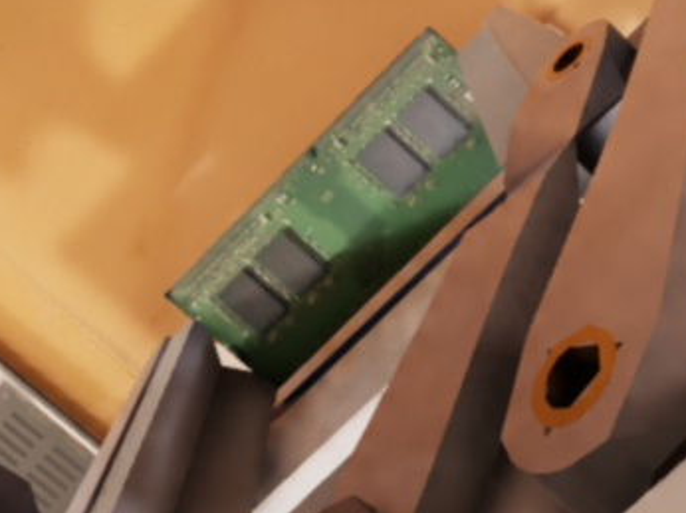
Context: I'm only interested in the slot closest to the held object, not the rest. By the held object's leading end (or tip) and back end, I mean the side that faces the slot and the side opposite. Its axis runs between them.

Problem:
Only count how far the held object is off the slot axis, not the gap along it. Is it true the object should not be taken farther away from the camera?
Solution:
Yes
